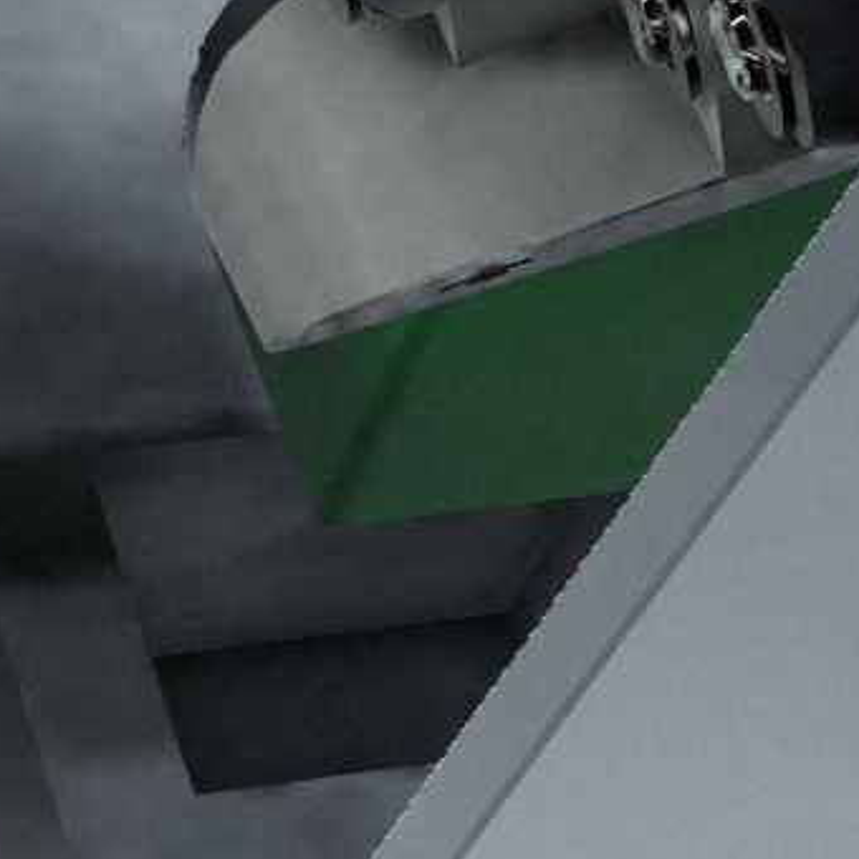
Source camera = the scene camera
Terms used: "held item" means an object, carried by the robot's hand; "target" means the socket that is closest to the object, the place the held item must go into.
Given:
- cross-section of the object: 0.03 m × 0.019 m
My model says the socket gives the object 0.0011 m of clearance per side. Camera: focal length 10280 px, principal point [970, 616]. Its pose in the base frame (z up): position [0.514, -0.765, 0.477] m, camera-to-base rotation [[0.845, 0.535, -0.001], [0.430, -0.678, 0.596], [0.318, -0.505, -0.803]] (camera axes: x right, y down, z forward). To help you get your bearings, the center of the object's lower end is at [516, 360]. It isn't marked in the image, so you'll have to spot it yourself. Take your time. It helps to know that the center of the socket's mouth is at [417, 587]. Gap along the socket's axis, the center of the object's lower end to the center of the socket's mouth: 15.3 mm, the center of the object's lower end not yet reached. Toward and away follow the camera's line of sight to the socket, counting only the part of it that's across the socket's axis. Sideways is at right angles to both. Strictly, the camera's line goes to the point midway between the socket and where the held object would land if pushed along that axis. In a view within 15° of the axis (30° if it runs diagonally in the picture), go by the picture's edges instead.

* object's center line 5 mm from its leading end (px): [544, 305]
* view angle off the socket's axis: 35 degrees
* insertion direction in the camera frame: [-0.32, 0.50, 0.80]
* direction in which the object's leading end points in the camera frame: [-0.32, 0.55, 0.77]
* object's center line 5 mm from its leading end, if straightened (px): [543, 309]
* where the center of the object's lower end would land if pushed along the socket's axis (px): [436, 509]
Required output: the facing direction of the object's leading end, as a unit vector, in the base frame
[0.02, -0.06, -1.00]
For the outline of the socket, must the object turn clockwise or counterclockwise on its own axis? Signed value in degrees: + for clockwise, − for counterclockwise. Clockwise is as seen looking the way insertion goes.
1
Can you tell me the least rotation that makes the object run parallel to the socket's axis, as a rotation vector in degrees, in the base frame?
[3, 1, 0]
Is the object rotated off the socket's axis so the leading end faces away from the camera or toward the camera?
toward
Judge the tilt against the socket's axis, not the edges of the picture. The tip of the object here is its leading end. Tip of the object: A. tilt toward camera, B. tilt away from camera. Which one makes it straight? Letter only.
B
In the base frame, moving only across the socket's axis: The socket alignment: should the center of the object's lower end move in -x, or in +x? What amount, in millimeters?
+x, 1.5 mm
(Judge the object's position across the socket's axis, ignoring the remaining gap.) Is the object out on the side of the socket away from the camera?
Yes
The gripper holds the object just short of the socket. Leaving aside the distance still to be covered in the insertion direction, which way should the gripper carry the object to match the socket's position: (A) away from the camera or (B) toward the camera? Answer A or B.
B
